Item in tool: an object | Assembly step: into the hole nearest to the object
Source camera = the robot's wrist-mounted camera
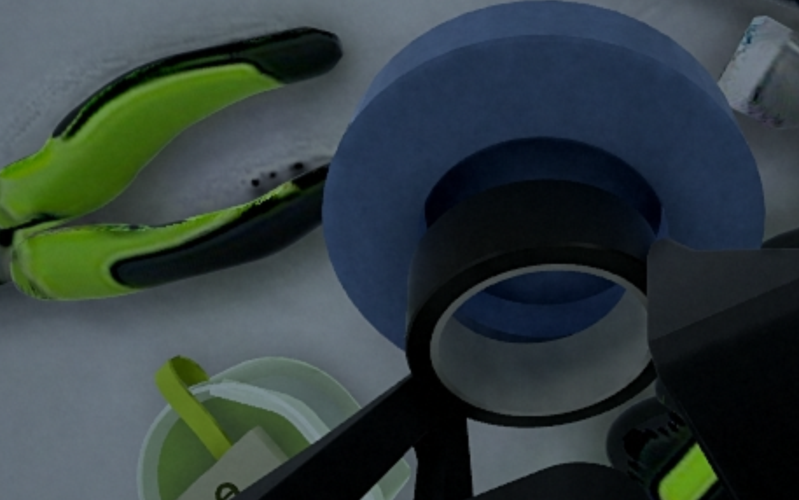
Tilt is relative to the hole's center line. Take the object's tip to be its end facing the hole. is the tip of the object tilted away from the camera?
no
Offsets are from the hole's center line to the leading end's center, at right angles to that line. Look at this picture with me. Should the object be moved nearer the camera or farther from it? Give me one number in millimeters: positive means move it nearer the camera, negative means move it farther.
+4 mm
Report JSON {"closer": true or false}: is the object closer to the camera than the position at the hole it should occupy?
{"closer": false}
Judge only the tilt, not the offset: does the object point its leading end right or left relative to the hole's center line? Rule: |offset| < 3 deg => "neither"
Left
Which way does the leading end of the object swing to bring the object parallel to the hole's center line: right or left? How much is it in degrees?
7 deg right
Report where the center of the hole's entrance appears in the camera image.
(542, 247)
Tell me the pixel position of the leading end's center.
(535, 279)
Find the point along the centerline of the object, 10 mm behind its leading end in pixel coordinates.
(541, 315)
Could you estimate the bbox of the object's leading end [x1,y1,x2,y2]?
[409, 178, 659, 360]
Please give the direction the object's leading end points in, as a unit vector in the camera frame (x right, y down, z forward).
[-0.10, -0.65, 0.76]
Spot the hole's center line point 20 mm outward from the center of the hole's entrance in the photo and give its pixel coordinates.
(541, 313)
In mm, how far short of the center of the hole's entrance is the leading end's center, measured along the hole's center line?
6 mm
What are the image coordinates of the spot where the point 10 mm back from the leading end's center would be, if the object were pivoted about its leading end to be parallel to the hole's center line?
(535, 313)
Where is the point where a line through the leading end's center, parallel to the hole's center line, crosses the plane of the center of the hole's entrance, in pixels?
(536, 260)
